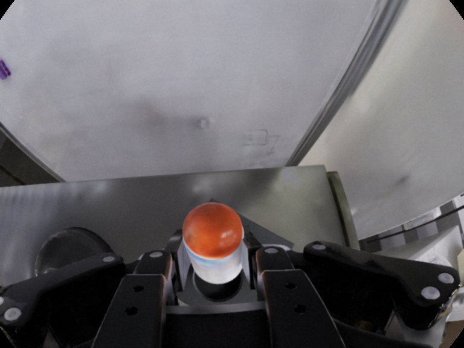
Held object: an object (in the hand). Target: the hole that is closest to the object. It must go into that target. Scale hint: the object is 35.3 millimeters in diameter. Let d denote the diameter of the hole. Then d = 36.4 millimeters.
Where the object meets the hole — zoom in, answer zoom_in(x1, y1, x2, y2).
zoom_in(160, 210, 290, 340)
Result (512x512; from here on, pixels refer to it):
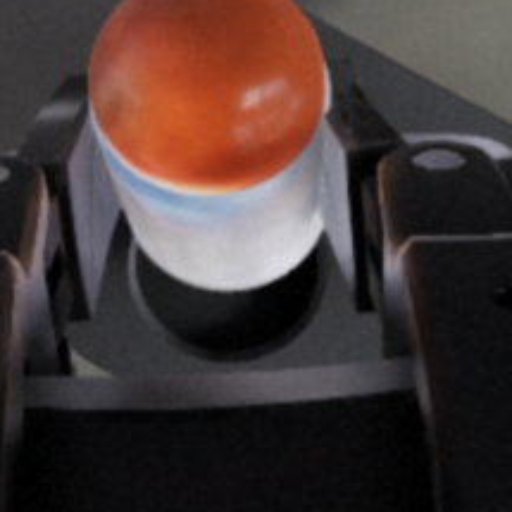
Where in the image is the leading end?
[227, 198]
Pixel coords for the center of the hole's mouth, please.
[227, 268]
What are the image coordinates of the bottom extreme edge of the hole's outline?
[227, 362]
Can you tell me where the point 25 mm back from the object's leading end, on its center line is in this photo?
[218, 146]
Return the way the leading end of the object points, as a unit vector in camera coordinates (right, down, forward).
[-0.01, 0.69, 0.72]
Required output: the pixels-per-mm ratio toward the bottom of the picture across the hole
5.2
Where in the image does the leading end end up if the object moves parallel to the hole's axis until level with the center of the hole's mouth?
[226, 199]
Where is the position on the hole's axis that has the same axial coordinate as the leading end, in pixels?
[228, 270]
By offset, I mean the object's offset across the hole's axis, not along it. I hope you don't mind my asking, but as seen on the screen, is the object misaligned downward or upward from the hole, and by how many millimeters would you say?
Upward, 13.2 mm
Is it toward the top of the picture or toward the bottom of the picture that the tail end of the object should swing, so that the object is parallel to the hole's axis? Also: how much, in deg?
16° down
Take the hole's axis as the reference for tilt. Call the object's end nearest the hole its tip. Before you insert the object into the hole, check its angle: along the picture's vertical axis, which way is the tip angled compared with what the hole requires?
Down
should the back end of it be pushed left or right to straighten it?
right
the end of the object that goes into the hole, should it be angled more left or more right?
left
